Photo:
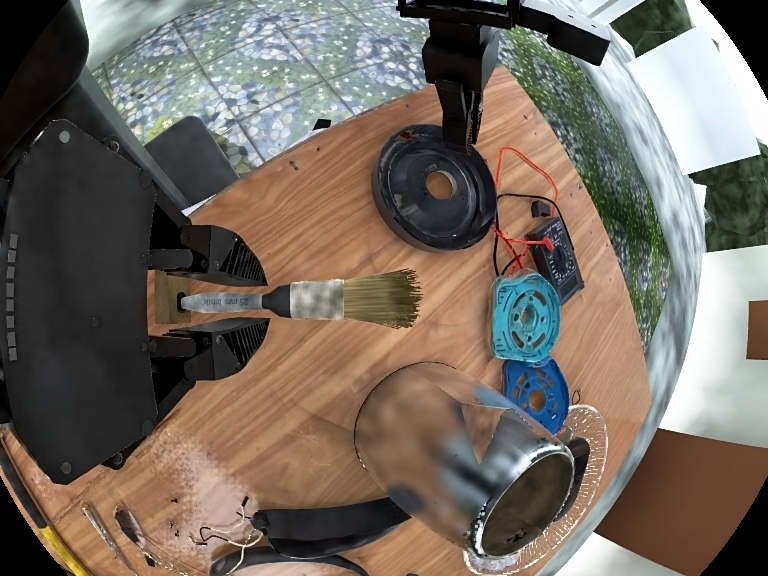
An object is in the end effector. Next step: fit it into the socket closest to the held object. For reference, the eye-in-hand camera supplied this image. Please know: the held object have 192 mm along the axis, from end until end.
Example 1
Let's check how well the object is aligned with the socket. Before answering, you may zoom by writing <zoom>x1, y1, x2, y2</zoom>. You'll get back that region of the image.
<zoom>150, 240, 250, 340</zoom>
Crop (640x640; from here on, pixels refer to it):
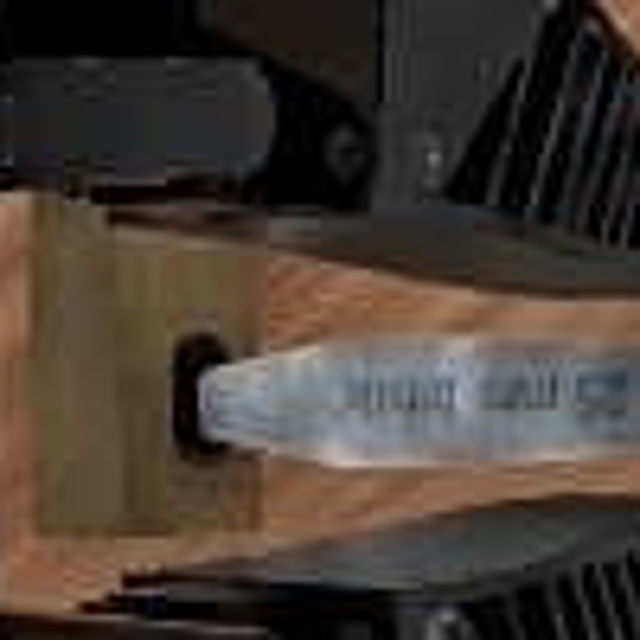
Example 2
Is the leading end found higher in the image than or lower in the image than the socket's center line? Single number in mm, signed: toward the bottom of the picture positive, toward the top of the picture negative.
+0.6
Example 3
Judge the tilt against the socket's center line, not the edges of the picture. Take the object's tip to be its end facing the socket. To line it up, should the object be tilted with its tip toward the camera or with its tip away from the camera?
Tilt it 6° with its tip toward the camera.
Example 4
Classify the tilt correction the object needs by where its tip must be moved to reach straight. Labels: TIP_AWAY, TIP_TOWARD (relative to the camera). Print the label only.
TIP_TOWARD
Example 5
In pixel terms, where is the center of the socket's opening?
x=202, y=399
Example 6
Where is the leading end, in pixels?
x=217, y=404
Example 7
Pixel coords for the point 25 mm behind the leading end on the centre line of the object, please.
x=324, y=402
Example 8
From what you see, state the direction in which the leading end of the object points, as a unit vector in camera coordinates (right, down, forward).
[-0.95, 0.04, 0.31]
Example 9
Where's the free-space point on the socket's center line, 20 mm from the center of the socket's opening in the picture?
x=298, y=396
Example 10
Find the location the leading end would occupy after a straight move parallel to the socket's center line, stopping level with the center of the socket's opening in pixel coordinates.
x=203, y=404
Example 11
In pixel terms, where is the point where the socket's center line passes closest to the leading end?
x=216, y=399
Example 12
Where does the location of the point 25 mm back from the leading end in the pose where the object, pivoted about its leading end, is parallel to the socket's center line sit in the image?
x=341, y=400
